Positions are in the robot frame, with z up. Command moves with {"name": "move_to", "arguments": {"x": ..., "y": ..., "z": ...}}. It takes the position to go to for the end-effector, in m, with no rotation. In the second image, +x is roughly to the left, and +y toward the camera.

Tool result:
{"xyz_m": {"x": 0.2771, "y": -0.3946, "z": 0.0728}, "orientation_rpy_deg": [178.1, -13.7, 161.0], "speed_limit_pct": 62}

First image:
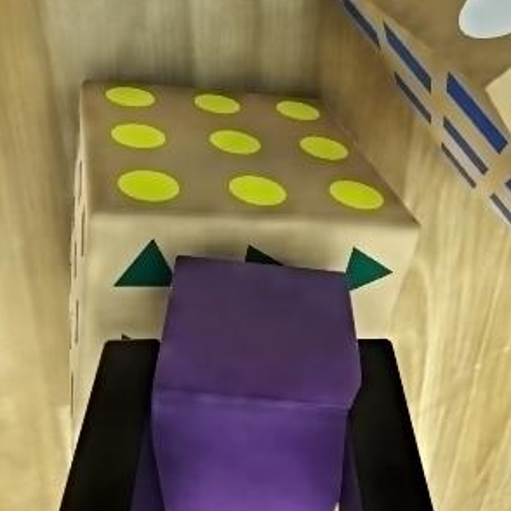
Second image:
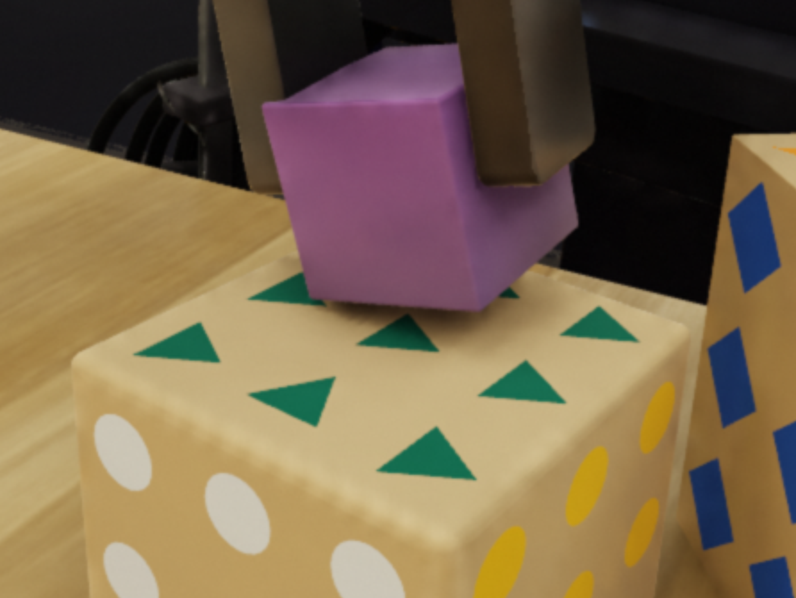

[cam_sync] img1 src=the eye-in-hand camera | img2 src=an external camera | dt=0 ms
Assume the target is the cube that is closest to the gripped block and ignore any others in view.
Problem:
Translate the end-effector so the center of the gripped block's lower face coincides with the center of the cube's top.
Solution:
{"name": "move_to", "arguments": {"x": 0.2816, "y": -0.3844, "z": 0.0675}}
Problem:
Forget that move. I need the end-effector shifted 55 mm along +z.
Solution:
{"name": "move_to", "arguments": {"x": 0.2771, "y": -0.3946, "z": 0.1278}}
